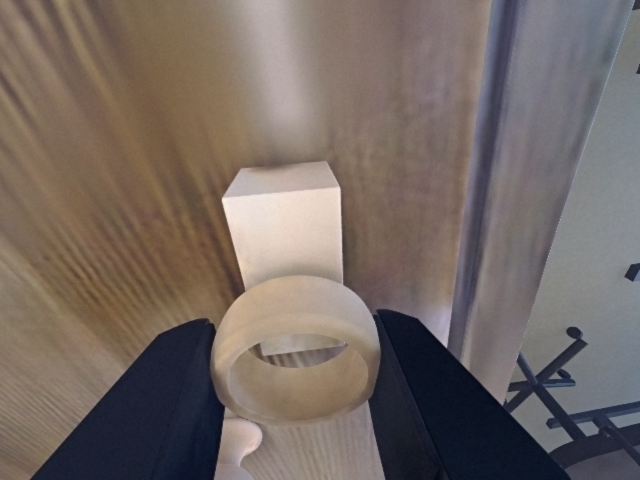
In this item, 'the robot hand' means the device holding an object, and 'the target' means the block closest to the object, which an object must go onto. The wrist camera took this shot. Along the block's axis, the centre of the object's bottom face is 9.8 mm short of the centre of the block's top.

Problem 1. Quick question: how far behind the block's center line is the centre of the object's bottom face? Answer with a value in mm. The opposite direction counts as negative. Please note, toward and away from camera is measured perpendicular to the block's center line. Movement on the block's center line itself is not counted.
8.0

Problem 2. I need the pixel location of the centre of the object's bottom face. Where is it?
[298, 331]

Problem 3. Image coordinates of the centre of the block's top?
[295, 286]

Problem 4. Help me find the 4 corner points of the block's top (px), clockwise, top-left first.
[220, 197], [343, 187], [345, 346], [261, 357]

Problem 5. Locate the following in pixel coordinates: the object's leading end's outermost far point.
[299, 376]

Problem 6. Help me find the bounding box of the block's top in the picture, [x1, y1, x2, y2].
[220, 187, 345, 357]

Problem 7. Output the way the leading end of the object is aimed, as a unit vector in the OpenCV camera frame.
[-0.08, -0.49, 0.87]

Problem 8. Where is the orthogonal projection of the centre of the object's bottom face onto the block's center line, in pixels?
[295, 310]

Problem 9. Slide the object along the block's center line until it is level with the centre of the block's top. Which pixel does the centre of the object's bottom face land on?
[297, 306]
